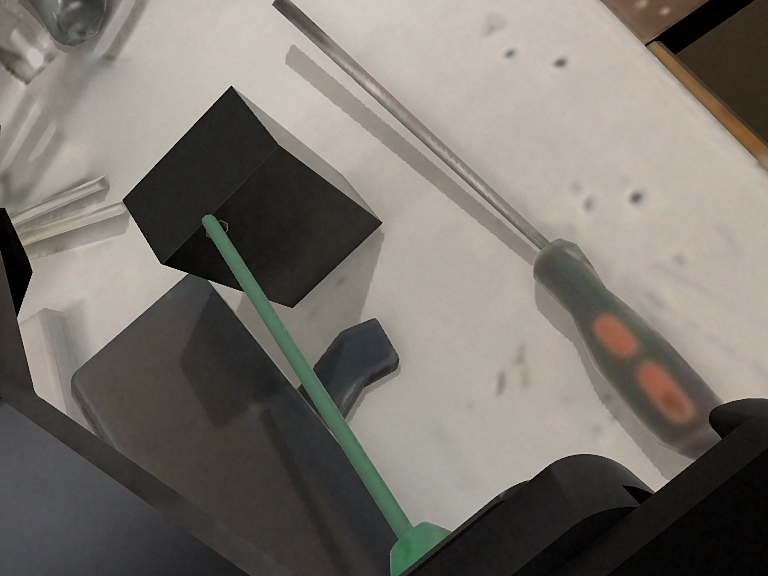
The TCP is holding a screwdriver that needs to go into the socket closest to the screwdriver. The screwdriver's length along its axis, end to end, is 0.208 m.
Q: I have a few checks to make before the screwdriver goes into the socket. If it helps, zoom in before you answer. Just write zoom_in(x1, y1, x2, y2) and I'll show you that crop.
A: zoom_in(150, 150, 270, 270)
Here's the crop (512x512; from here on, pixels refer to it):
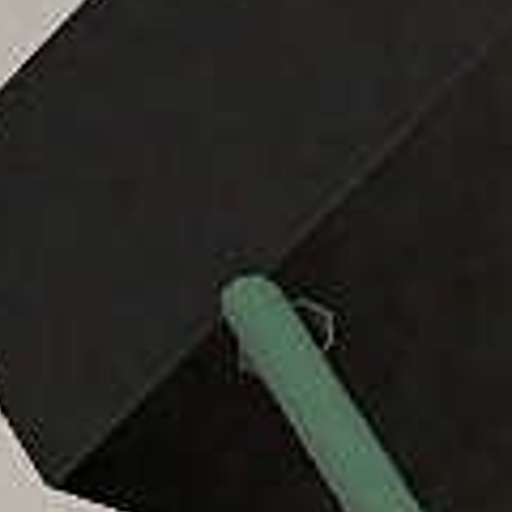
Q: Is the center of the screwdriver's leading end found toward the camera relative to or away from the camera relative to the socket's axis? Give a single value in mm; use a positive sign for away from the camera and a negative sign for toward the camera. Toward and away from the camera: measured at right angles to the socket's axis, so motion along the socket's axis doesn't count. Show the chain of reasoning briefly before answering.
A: Leading end at [251, 299], socket at [287, 340]
Gap along the axis ≈ 2.1 mm
Pushed straight in, it lands at [238, 281]
Its miss has a component of 76.3 px toward the camera
Scale that way ≈ 7.79 px/mm
Offset = 76.3 / 7.79 = 9.8 mm
Final answer: -9.8
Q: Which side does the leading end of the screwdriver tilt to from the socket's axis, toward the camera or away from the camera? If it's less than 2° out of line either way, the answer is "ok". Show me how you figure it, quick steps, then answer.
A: Leading end at [251, 299]
20 mm back along its center line: [348, 454]
If it were straight, that would be at [371, 477]
The difference has a component of 27.8 px toward the camera
At about 7.56 px/mm, that's 27.8 / 7.56 = 3.7 mm
Its tail end leans asin(3.7 / 20) = 11° that way, so its leading end points away from the camera
Final answer: away
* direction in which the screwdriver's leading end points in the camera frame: [-0.52, -0.64, 0.57]
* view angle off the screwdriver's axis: 42°
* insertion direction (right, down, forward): [-0.57, -0.72, 0.41]
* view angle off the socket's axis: 53°
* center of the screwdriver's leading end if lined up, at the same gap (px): [299, 358]
